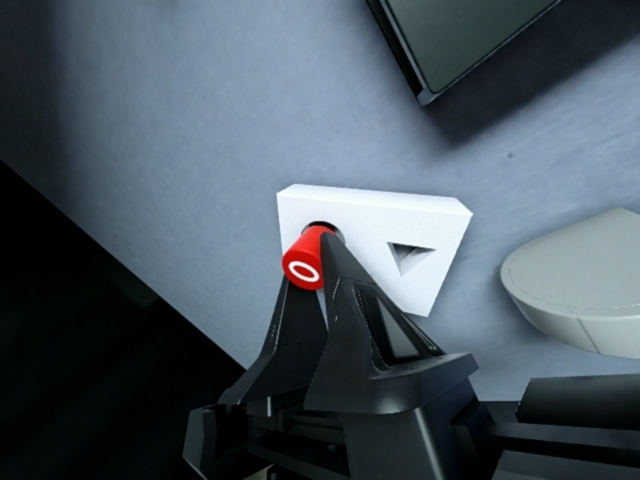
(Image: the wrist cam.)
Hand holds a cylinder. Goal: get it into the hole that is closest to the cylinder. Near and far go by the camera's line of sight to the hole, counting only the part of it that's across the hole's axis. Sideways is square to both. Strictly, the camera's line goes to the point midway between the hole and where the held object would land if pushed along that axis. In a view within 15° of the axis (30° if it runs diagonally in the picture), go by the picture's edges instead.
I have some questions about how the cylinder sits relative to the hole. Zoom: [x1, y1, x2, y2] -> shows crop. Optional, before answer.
[260, 190, 360, 290]
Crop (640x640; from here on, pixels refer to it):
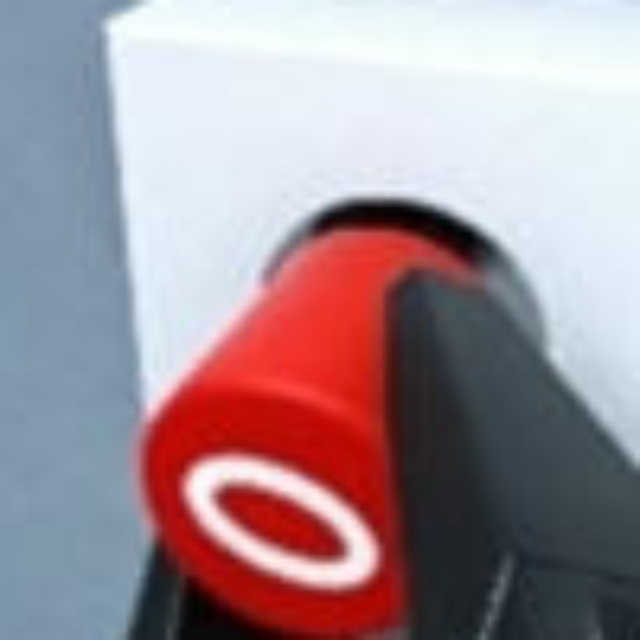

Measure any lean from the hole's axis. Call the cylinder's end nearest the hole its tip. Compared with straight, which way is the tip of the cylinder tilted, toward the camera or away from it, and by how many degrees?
Toward the camera, 4°

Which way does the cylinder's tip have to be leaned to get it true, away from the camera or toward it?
Away

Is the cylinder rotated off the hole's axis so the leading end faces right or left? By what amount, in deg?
2° right

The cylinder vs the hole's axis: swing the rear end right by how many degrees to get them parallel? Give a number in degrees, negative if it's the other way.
2

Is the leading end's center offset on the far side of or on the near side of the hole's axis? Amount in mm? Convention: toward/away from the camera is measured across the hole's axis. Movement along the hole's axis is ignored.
0 mm

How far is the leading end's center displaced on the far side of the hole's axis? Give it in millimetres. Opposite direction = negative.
0

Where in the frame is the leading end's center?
(393, 348)

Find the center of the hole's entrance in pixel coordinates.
(399, 335)

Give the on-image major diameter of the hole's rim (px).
302

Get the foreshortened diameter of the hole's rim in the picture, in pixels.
250

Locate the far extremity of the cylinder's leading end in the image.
(342, 435)

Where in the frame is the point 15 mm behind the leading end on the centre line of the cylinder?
(339, 431)

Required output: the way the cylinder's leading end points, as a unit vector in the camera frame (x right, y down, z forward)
[0.35, -0.50, 0.79]

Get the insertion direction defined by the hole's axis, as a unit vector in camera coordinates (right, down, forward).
[0.29, -0.47, 0.83]

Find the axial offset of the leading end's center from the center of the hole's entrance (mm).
3

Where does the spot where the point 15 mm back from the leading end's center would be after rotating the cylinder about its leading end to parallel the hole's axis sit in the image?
(347, 426)

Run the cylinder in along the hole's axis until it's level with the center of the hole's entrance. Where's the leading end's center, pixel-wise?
(402, 334)
